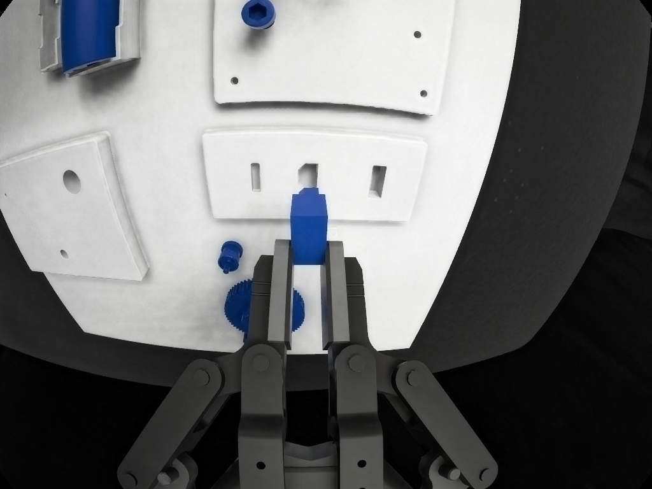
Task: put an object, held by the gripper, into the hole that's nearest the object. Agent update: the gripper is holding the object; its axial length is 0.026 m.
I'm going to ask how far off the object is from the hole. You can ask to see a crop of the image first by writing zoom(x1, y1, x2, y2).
zoom(230, 130, 360, 260)
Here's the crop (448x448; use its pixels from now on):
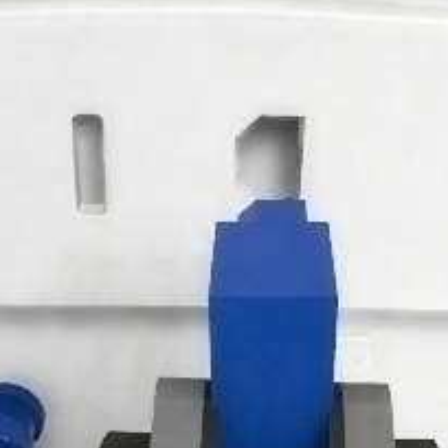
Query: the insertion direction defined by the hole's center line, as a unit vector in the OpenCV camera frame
[-0.08, -0.60, 0.79]
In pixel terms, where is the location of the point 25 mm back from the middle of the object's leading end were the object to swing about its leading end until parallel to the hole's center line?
(277, 381)
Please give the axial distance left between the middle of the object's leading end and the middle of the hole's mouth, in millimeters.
30.1 mm
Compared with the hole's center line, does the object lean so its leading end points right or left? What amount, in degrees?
right, 1°
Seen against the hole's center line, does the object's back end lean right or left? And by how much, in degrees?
left, 1°
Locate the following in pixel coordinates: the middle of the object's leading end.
(271, 260)
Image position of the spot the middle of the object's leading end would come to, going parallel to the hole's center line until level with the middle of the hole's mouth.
(266, 163)
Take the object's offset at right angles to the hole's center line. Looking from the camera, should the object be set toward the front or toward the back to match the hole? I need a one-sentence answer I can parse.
It should be set toward the back.
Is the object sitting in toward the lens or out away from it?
in
